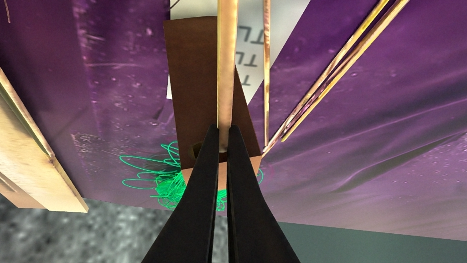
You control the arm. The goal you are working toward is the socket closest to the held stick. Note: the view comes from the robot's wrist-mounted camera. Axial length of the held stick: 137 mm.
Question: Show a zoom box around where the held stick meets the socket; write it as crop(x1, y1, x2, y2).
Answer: crop(160, 90, 270, 200)
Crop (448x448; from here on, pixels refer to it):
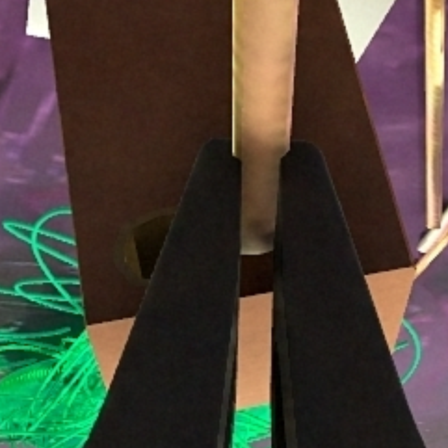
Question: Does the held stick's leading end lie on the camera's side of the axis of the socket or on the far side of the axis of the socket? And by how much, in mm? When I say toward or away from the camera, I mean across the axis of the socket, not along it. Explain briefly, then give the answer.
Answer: Leading end at [258, 241], socket at [172, 246]
Gap along the axis ≈ 3.7 mm
Pushed straight in, it lands at [258, 258]
Its miss has a component of 18.5 px towards the camera
Scale that way ≈ 8.97 px/mm
Offset = 18.5 / 8.97 = 2.1 mm
=> Camera's side, 2.1 mm
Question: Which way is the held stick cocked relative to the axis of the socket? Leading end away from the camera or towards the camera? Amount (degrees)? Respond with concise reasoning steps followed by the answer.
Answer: If it were straight, the held stick would be seen about 27° from end-on
It's seen about 26° from end-on
Its tail end leans 27 - 26 = 1° towards the camera, so its leading end points away from the camera
=> Away, 1 deg
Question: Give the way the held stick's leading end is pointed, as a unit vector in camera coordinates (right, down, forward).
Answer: [-0.05, 0.50, 0.87]
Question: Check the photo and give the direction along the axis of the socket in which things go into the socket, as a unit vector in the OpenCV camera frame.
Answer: [-0.03, 0.51, 0.86]
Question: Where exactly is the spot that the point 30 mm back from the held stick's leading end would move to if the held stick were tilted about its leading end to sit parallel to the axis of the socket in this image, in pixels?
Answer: [258, 57]
